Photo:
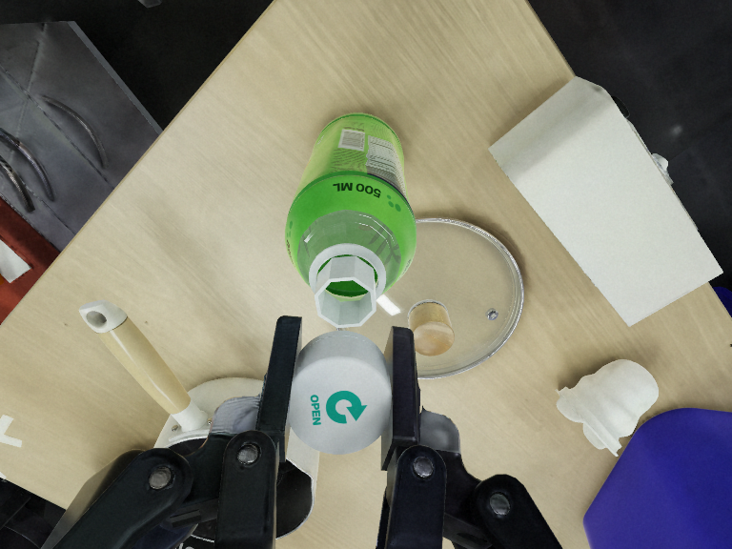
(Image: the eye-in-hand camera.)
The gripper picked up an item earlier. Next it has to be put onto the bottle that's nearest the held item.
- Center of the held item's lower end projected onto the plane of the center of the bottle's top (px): [346, 305]

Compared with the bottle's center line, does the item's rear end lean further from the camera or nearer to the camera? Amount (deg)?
17° nearer

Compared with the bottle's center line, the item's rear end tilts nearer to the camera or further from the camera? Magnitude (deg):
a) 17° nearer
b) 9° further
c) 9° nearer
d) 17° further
a

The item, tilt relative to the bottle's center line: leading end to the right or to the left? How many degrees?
1° left

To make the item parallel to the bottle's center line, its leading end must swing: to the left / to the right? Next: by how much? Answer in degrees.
1° right
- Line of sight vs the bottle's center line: 34°
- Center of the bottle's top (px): [345, 303]
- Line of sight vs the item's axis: 25°
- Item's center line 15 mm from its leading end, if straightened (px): [337, 410]
